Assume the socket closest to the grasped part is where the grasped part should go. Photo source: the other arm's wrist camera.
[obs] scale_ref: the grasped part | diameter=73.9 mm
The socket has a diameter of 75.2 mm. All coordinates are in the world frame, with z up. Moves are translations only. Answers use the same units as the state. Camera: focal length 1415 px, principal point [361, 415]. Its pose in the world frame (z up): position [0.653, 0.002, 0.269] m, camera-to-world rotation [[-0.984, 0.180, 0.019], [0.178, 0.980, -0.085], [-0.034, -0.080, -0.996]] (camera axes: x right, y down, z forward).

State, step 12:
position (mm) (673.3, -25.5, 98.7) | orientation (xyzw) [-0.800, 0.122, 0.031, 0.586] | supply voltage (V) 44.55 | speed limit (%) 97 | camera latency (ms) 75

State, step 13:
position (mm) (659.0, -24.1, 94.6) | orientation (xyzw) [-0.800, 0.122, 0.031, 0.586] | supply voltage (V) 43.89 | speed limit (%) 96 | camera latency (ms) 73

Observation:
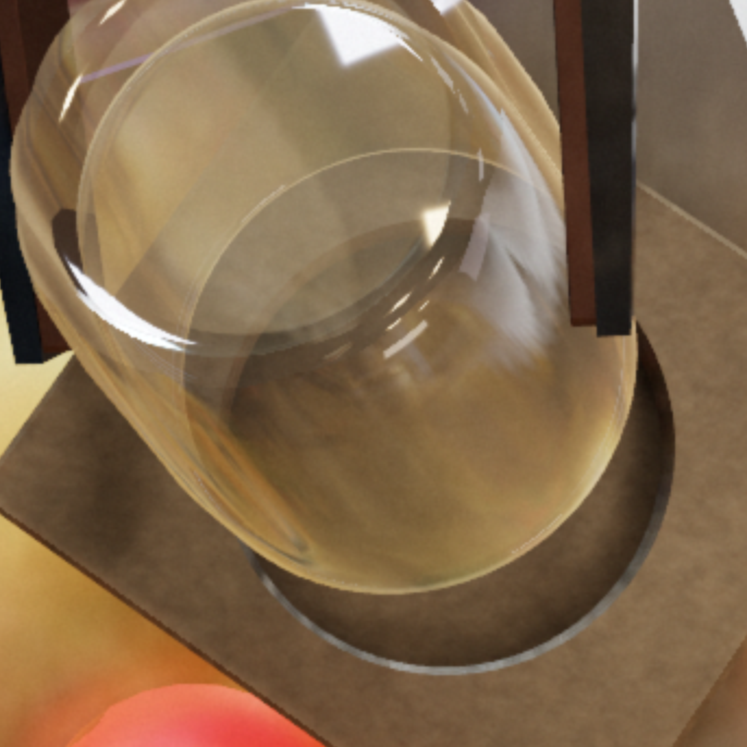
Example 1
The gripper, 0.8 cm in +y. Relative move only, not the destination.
(0.0, 8.0, 0.0)
